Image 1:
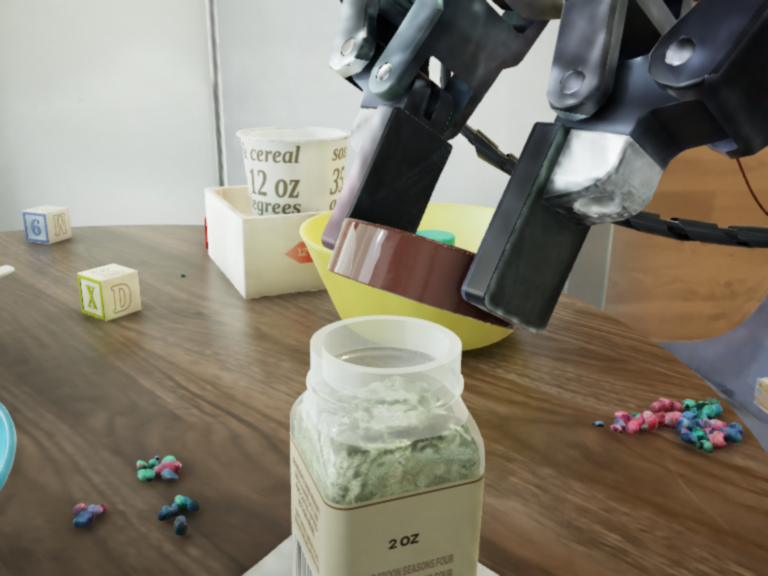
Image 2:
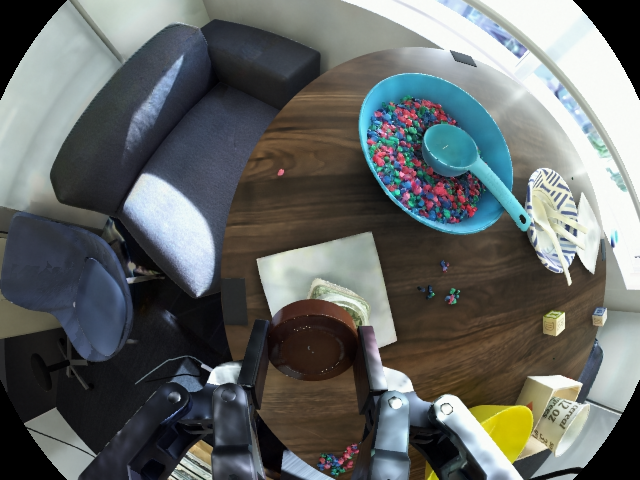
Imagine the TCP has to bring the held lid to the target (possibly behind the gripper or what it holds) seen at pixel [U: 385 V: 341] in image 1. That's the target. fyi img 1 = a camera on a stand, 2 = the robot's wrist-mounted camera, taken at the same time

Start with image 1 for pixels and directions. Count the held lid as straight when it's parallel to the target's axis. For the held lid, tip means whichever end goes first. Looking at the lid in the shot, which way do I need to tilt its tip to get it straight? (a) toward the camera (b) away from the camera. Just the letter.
b
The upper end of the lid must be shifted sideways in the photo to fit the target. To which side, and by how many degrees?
Left, 16°
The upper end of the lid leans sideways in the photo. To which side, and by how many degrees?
Right, 16°
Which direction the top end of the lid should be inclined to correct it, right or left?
It should be inclined to the left.
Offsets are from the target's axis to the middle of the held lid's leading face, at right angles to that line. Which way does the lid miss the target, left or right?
right
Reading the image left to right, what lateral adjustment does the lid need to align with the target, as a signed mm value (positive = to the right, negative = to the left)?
-8.2 mm
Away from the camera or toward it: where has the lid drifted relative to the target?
Toward it
